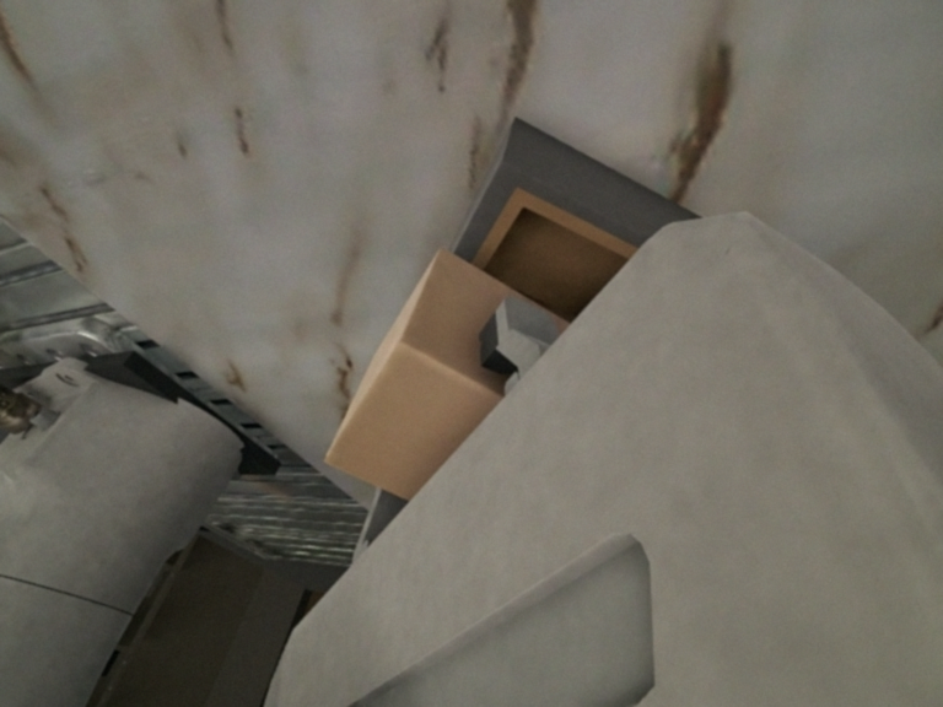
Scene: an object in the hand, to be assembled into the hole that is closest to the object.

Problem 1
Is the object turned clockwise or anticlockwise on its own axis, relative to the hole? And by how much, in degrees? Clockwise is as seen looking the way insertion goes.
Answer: clockwise, 5°
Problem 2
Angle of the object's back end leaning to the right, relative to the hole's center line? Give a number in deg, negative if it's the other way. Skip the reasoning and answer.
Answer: 3
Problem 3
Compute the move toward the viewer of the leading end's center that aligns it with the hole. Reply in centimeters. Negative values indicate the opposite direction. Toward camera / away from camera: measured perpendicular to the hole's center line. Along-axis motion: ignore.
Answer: 0.61
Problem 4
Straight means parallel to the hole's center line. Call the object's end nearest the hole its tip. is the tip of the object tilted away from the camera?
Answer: yes
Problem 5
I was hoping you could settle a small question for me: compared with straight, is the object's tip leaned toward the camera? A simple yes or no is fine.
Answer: No
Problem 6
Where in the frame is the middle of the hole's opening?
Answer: (553, 293)
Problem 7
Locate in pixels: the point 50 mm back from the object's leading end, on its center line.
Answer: (449, 432)
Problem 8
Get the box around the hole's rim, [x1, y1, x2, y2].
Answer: [460, 205, 663, 358]
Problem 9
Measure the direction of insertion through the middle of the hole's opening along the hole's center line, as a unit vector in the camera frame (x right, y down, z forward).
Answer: [0.19, -0.77, 0.61]
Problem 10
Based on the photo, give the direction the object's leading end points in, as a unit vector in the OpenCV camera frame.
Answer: [0.13, -0.60, 0.79]
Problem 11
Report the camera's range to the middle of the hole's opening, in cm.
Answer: 21.0 cm
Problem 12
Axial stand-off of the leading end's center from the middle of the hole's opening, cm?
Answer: 3.03 cm
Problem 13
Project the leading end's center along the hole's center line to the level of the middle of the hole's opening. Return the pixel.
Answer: (483, 290)
